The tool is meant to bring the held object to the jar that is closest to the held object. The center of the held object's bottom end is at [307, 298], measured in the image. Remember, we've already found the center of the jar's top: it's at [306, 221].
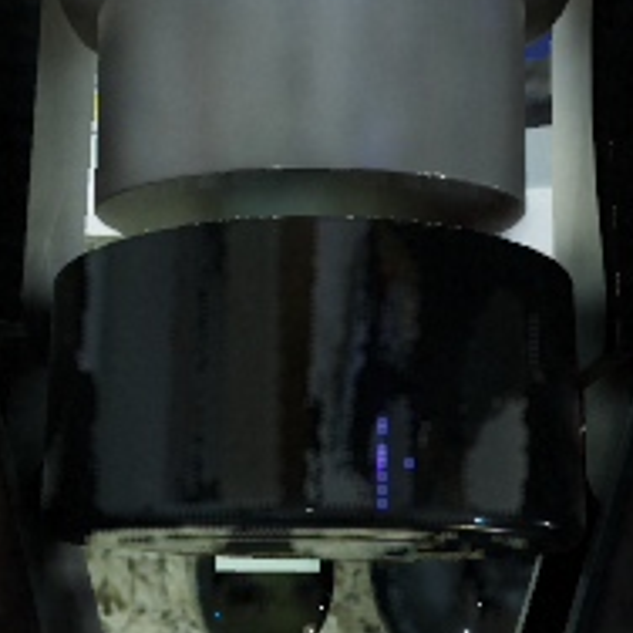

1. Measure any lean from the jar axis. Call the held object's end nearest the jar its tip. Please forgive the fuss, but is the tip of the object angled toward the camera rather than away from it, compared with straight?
No

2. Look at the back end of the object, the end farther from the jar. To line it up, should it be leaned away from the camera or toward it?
Away

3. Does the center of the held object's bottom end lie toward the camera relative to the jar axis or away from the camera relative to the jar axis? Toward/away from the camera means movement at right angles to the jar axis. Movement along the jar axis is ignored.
toward

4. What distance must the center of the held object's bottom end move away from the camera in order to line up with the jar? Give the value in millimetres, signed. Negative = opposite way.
+2

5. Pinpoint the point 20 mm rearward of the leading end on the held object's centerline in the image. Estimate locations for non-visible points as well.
[307, 528]

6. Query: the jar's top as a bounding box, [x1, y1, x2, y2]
[93, 168, 528, 258]

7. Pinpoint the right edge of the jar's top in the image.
[525, 221]

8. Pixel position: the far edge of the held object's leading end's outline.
[307, 354]

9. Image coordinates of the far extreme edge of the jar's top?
[306, 258]

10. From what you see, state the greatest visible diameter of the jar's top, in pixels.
435 px

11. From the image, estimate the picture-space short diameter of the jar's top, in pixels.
90 px

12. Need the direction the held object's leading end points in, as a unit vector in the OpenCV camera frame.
[0.02, -0.97, 0.25]

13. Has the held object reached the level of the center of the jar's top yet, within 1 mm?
no

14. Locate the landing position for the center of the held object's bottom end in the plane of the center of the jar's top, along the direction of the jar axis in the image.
[308, 216]

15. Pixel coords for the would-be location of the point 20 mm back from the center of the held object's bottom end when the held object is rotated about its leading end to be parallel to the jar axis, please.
[306, 528]
